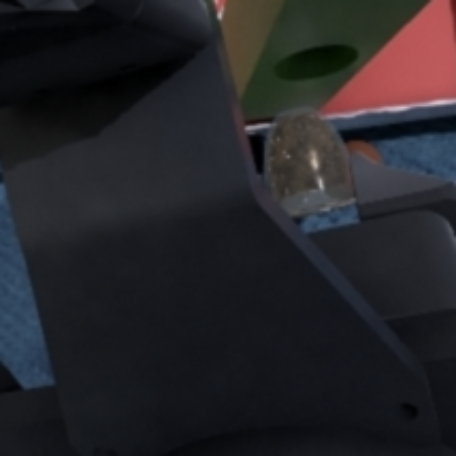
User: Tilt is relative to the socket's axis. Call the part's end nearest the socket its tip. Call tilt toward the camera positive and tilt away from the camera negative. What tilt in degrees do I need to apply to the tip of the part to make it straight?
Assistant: -6°

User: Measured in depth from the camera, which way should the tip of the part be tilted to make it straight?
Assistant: Away from the camera

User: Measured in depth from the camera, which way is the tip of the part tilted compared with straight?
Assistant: Toward the camera

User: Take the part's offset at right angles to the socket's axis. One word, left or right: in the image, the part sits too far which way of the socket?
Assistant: left
